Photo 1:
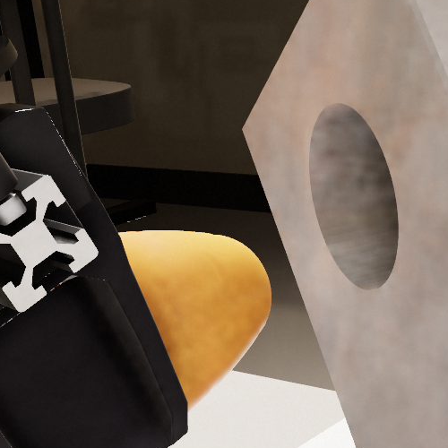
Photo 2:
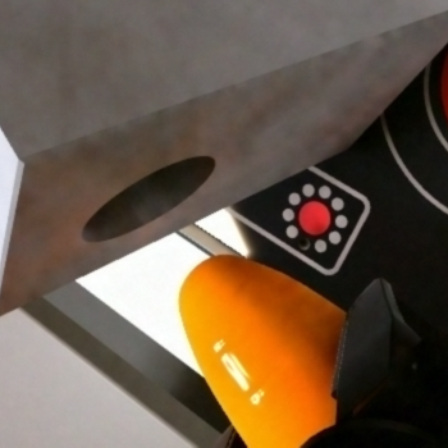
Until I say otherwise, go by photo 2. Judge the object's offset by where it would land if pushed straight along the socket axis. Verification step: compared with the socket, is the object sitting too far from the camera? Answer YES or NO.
YES
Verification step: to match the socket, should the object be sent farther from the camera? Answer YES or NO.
NO
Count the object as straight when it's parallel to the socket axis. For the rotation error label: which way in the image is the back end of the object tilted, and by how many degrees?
Right, 12°
